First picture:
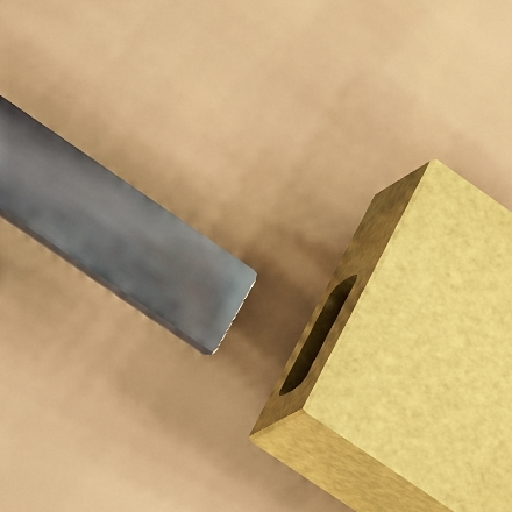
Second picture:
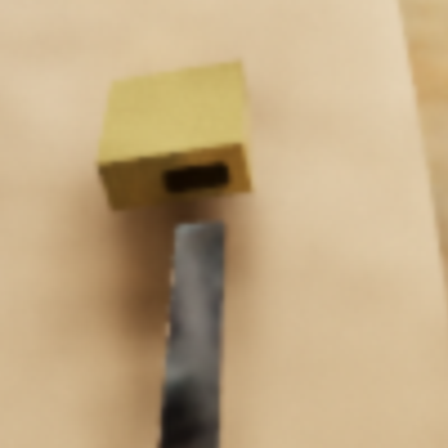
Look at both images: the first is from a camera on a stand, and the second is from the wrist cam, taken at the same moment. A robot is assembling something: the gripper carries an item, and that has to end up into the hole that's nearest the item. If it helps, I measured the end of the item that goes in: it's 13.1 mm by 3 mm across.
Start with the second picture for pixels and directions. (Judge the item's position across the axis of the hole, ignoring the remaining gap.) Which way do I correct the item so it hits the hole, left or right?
left
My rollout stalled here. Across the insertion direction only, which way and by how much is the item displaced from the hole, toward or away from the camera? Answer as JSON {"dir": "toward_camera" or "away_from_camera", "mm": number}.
{"dir": "away_from_camera", "mm": 9.8}
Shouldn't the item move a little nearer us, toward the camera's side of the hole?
Yes
